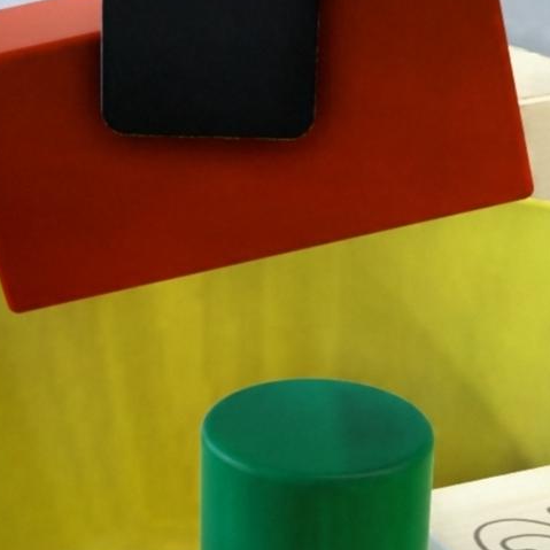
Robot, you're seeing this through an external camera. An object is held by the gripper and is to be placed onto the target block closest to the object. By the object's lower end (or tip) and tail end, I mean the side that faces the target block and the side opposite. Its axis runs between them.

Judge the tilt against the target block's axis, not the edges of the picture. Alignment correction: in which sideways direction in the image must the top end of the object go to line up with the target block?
Right
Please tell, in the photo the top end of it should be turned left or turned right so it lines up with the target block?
right
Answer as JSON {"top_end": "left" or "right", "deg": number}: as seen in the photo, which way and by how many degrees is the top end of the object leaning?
{"top_end": "left", "deg": 15}
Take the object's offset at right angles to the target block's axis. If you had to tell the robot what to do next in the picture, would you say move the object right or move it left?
I'd say move it right.
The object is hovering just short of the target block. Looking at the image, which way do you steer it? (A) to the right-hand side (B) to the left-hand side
A
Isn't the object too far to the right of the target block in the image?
No
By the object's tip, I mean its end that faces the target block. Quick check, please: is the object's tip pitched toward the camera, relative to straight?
No
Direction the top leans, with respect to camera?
Toward the camera.
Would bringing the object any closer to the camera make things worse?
No
